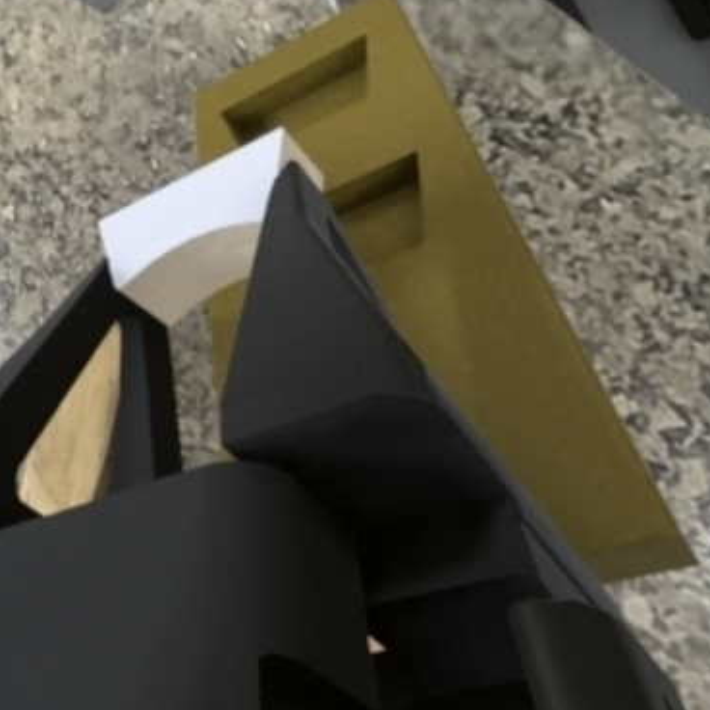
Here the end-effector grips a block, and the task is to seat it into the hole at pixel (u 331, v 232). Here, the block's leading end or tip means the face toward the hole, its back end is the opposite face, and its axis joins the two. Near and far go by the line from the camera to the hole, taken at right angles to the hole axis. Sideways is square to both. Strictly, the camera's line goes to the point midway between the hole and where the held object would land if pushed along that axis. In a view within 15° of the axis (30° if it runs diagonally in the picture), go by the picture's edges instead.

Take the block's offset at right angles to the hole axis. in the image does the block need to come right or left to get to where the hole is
right

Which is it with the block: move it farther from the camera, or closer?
Move it farther from the camera, 5 mm.

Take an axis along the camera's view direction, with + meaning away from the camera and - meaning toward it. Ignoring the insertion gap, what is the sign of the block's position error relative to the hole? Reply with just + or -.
-
